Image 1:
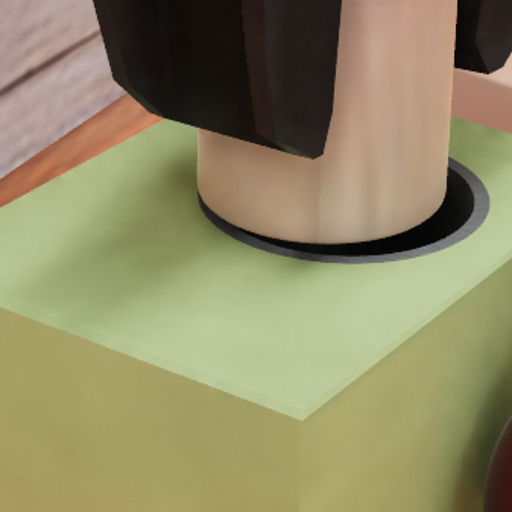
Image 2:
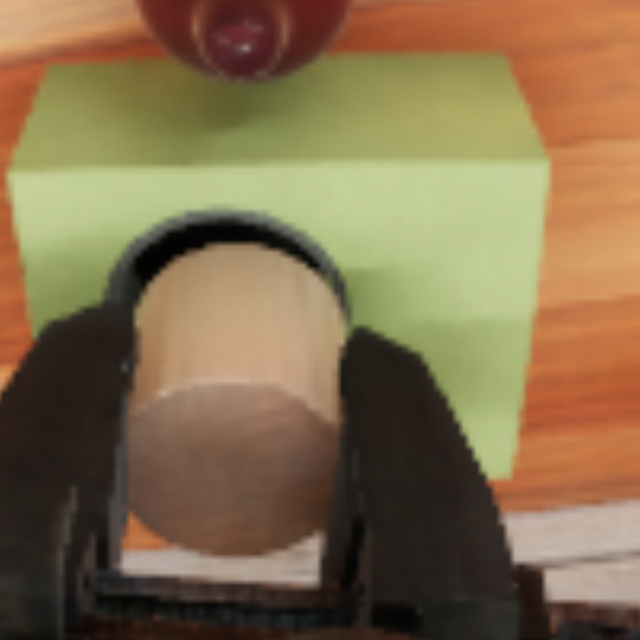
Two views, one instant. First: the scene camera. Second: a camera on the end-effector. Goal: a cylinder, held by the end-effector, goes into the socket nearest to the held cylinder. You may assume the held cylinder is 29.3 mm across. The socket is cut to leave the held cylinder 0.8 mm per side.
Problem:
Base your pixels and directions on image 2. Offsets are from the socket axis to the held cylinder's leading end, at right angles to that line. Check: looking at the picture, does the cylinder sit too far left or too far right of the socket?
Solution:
Too far right
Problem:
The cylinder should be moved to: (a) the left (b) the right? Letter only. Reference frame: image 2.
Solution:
a
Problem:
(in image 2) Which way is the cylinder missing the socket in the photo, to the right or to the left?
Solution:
It's missing it to the right.
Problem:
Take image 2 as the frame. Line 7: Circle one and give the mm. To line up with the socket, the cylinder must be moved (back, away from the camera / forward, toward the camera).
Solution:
Forward, toward the camera, 1.9 mm
